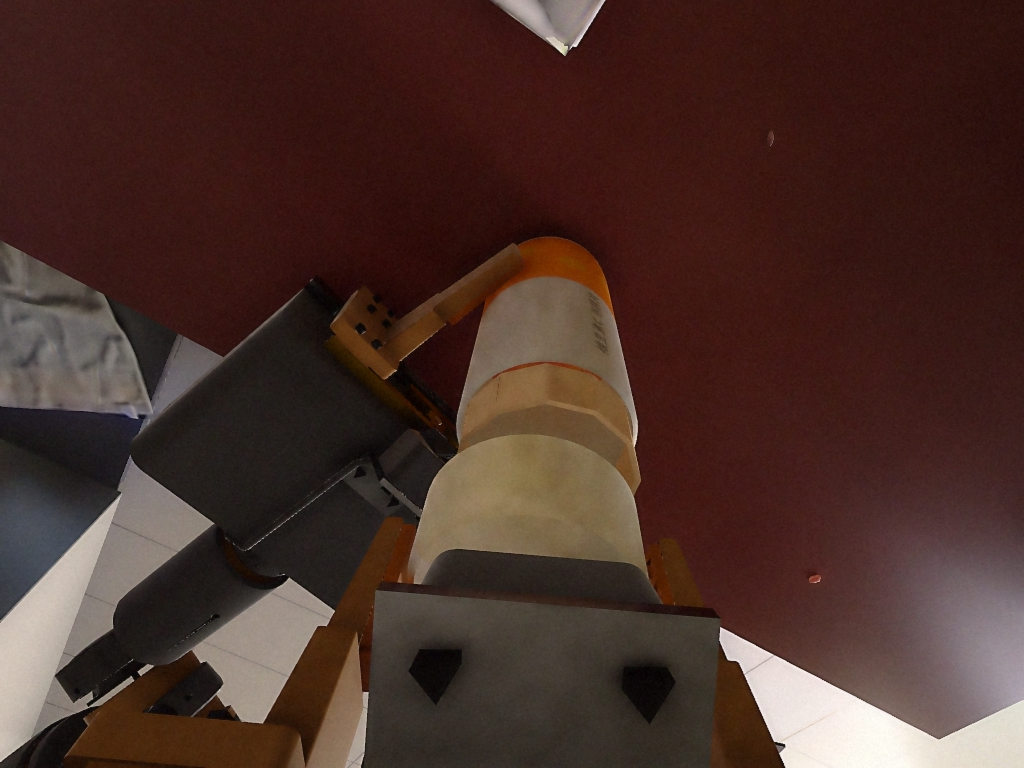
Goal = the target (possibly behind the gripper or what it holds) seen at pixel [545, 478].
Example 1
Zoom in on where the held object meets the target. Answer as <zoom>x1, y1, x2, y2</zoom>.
<zoom>360, 240, 770, 650</zoom>
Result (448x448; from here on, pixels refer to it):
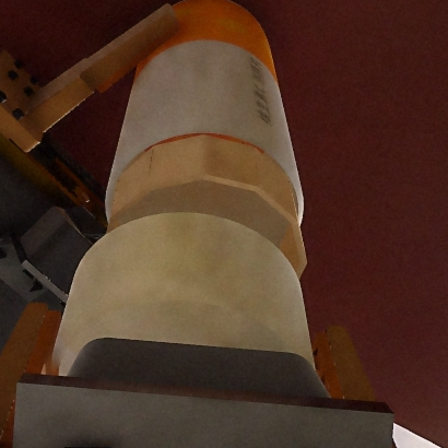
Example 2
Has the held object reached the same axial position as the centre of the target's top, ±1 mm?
No
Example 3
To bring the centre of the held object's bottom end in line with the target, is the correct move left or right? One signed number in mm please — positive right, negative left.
3.6
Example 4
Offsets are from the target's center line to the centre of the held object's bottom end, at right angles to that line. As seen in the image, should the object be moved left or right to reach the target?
Right
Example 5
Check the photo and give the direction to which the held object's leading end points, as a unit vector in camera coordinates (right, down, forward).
[0.06, -0.50, 0.86]
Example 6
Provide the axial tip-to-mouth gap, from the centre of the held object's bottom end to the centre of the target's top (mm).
10.1 mm
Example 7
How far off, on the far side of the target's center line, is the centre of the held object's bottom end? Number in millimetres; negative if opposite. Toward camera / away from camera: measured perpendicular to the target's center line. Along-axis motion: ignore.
4.6
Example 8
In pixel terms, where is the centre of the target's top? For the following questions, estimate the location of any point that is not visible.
(202,260)
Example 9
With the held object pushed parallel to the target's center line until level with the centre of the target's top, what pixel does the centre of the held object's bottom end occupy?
(187,275)
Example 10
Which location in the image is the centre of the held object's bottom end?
(185,306)
